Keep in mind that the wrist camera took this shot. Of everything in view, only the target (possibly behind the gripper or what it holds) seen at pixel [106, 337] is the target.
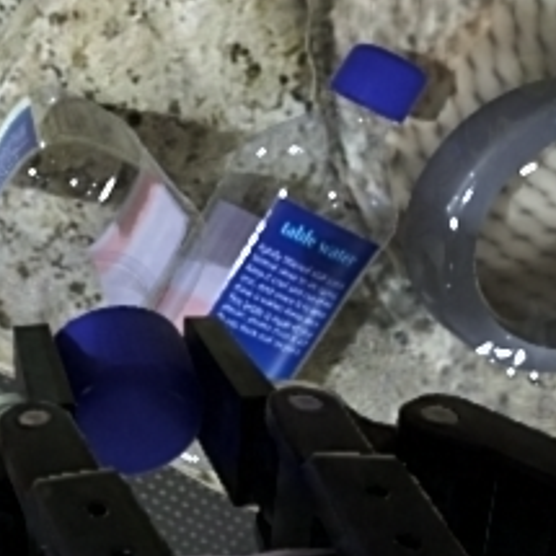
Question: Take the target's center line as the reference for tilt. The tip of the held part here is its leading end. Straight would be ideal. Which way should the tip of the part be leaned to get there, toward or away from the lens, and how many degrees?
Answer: Away from the lens, 13.8°

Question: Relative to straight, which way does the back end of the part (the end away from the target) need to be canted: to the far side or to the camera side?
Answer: Camera side

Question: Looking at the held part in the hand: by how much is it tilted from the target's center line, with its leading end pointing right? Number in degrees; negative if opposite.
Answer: -0.1

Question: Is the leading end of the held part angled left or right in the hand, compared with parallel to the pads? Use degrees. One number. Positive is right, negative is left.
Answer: -0.5

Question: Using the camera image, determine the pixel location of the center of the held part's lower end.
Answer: [113, 363]

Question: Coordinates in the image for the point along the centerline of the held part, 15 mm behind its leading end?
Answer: [127, 413]

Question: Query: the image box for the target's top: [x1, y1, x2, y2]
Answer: [50, 285, 161, 386]

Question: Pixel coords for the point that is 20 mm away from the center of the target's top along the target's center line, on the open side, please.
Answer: [118, 380]

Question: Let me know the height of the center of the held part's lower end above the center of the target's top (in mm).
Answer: 12.3

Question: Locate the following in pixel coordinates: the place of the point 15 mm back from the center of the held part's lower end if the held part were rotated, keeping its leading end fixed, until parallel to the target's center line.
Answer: [123, 399]

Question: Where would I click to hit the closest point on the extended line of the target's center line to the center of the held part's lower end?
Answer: [113, 362]

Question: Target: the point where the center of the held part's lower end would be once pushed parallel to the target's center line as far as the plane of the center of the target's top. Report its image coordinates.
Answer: [106, 338]

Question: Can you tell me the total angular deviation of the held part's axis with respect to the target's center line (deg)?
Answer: 13.8
